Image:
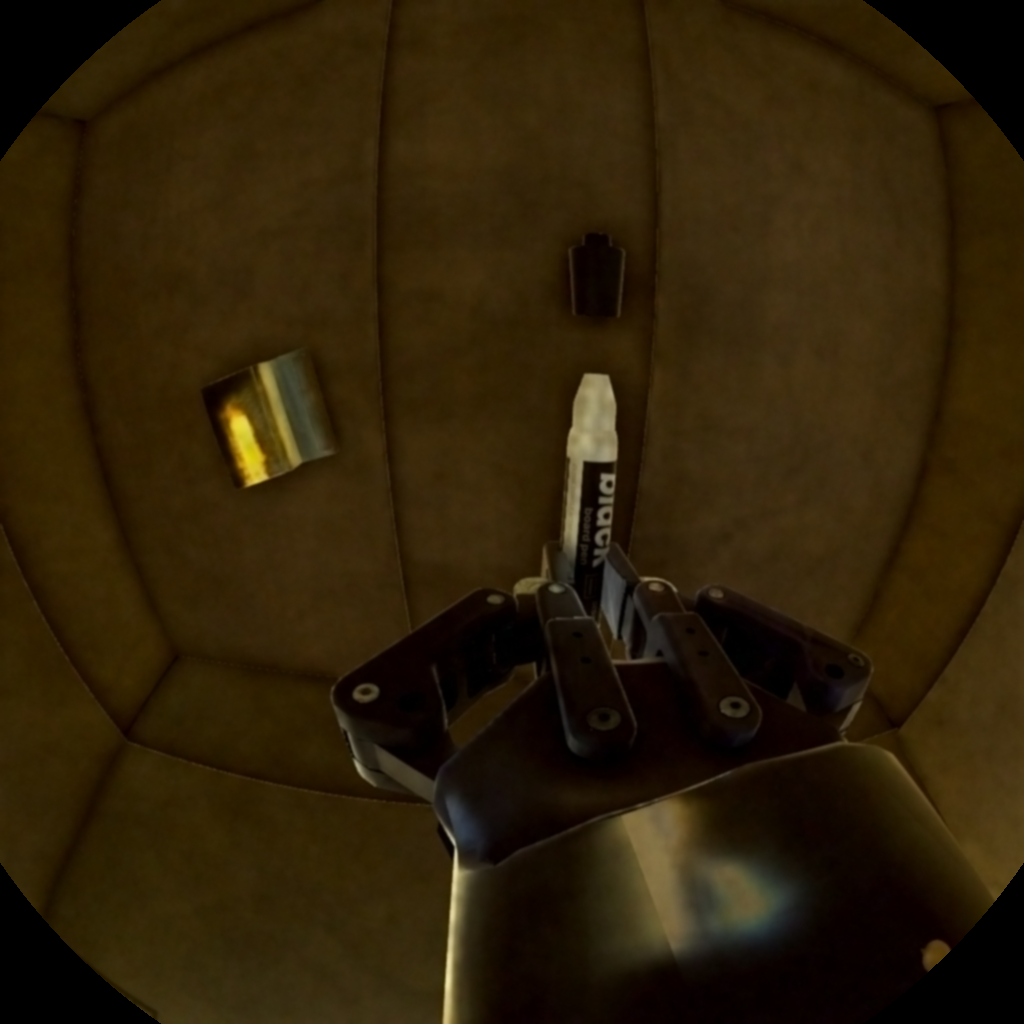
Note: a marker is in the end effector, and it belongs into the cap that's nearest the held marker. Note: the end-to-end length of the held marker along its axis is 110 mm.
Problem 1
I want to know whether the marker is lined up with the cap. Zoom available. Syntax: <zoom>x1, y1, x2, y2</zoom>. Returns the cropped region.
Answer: <zoom>500, 260, 760, 520</zoom>
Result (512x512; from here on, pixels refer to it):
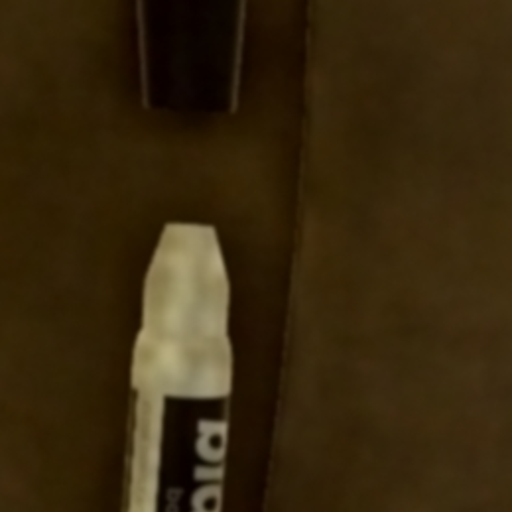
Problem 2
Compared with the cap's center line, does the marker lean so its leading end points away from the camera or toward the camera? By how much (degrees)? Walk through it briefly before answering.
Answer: If it were straight, the marker would be seen about 97° from end-on
It's seen about 88° from end-on
Its tail end leans 97 - 88 = 9° toward the camera, so its leading end points away from the camera
=> Away, 9 degrees
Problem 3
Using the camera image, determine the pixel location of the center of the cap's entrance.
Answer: [189, 108]
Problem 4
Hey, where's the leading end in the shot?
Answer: [189, 225]
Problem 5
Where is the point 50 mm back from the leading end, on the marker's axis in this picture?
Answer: [171, 505]
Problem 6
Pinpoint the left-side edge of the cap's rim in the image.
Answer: [146, 106]
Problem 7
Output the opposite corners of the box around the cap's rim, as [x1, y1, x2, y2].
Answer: [146, 106, 232, 111]
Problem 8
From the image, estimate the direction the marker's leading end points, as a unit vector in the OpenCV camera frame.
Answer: [0.03, -0.96, -0.29]
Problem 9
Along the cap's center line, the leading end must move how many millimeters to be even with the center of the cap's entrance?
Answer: 20.2 mm
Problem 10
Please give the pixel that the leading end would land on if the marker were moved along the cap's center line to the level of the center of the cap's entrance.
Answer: [193, 108]
